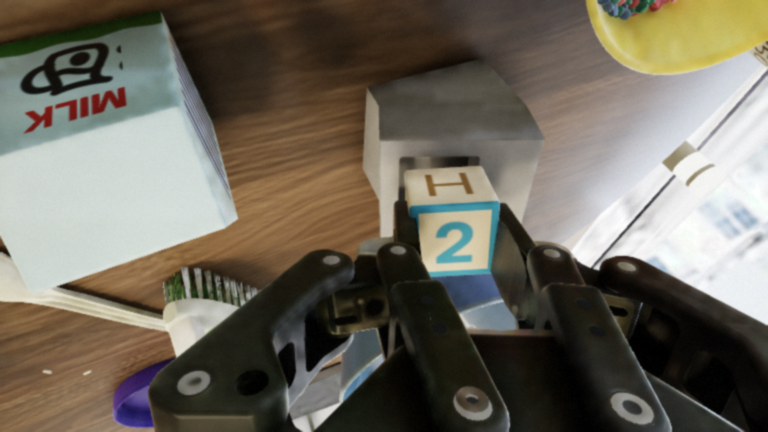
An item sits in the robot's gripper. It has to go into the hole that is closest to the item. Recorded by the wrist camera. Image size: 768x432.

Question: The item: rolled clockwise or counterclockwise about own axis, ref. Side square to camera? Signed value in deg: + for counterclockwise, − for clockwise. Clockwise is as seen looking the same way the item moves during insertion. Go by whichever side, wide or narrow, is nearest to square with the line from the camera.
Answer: -14
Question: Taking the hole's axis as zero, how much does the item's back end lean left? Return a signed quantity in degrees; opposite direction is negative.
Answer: -2
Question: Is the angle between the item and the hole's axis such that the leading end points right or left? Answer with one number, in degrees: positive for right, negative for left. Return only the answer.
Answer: -2
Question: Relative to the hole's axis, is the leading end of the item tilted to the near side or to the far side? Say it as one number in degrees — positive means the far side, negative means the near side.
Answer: 11
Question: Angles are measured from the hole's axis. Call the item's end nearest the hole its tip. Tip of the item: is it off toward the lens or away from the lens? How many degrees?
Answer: Away from the lens, 11°
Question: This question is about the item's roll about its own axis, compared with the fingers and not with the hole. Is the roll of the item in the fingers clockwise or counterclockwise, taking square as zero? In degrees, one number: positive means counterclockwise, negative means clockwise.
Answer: 6
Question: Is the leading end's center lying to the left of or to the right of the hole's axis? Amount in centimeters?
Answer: right, 0.15 cm
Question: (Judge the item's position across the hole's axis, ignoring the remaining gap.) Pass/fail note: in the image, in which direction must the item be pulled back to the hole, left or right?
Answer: Left
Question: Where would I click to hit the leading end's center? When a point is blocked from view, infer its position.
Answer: (442, 201)
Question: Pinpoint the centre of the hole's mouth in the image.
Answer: (436, 188)
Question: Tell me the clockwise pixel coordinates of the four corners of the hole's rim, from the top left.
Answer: (399, 156), (480, 156), (469, 217), (397, 218)
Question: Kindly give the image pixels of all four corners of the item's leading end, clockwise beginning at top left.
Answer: (404, 169), (482, 164), (478, 230), (406, 234)
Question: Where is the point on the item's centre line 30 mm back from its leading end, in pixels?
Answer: (453, 241)
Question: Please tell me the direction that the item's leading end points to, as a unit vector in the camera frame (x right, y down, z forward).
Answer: [-0.02, -0.50, 0.86]
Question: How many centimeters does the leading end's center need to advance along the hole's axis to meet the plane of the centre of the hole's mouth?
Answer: 0.92 cm
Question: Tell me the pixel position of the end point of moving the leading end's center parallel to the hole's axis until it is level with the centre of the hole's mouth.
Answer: (440, 187)
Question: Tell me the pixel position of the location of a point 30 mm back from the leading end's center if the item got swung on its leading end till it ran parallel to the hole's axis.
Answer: (452, 254)
